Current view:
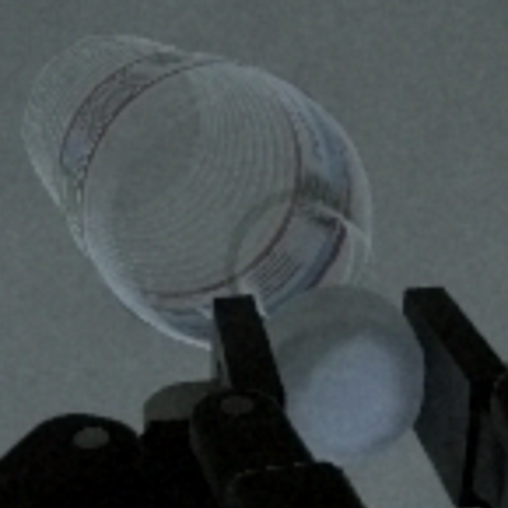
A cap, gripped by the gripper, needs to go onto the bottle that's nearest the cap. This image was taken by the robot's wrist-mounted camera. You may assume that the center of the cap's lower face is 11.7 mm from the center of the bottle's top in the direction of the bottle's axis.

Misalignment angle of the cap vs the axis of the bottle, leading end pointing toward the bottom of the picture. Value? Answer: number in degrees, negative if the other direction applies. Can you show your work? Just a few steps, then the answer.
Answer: Leading end at (332, 361)
10 mm back along its center line: (343, 390)
If it were straight, that would be at (357, 384)
The difference has a component of 4.3 px toward the bottom of the picture
At about 5.79 px/mm, that's 4.3 / 5.79 = 0.7 mm
Its tail end leans asin(0.7 / 10) = 4° that way, so its leading end points toward the top of the picture
=> -4
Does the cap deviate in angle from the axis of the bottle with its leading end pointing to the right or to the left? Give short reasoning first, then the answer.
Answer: Leading end at (332, 361)
10 mm back along its center line: (343, 390)
If it were straight, that would be at (357, 384)
The difference has a component of 12.5 px to the left
At about 5.76 px/mm, that's 12.5 / 5.76 = 2.2 mm
Its tail end leans asin(2.2 / 10) = 13° that way, so its leading end points to the right
=> right
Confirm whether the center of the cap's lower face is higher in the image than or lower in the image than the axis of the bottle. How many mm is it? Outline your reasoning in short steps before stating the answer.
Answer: Leading end at (332, 361), bottle at (319, 278)
Gap along the axis ≈ 11.7 mm
Pushed straight on, it lands at (306, 337)
Its miss has a component of 58.4 px toward the bottom of the picture
Scale that way ≈ 5.39 px/mm
Offset = 58.4 / 5.39 = 10.8 mm
=> 10.8 mm lower
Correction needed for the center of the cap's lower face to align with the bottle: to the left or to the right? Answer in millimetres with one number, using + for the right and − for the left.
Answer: 1.9
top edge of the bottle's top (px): (322, 215)
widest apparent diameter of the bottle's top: 129 px
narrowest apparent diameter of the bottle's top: 111 px
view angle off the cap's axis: 29°
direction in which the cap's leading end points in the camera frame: [-0.03, -0.35, 0.94]
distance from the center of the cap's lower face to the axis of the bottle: 11.0 mm
